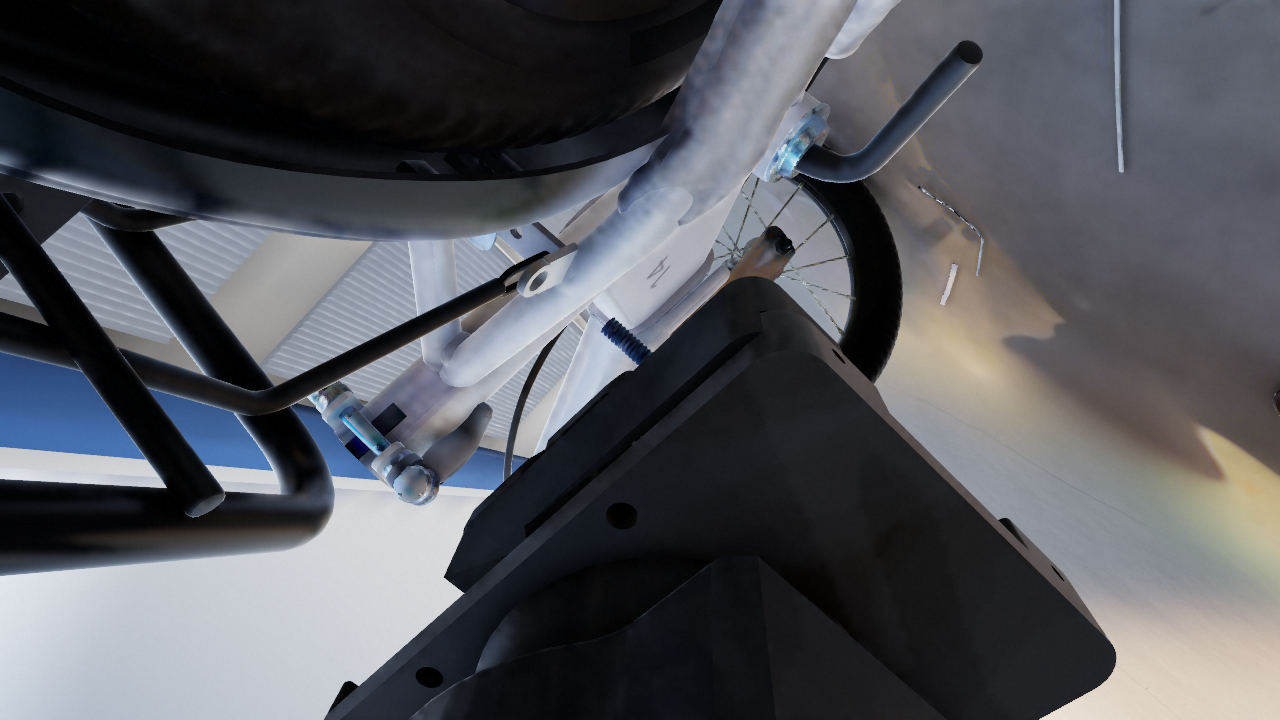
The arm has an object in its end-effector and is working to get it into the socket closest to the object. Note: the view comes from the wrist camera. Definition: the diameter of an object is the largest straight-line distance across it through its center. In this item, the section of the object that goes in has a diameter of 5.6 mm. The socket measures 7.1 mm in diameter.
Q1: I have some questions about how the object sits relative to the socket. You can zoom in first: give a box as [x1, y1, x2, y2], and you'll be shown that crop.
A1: [470, 180, 680, 390]
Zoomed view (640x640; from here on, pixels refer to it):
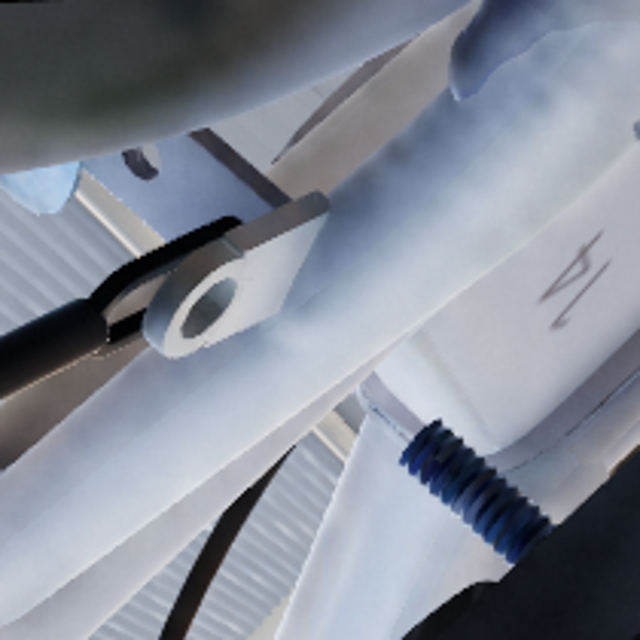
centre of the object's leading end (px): (420, 442)
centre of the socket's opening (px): (209, 308)
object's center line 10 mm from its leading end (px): (502, 516)
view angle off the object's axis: 76°
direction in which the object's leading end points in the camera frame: [-0.73, -0.66, 0.18]
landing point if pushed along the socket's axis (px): (218, 257)
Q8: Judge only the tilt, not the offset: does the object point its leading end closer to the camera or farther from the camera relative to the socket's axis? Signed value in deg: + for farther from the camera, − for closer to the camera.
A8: -1
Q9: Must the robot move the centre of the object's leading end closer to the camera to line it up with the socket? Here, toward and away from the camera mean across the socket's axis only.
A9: no
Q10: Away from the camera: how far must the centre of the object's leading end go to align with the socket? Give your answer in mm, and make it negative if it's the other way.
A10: 7
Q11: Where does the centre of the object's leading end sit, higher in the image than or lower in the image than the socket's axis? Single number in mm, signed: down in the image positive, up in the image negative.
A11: -4
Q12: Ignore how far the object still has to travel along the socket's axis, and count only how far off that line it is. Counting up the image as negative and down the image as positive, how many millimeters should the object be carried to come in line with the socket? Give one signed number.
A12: +4 mm
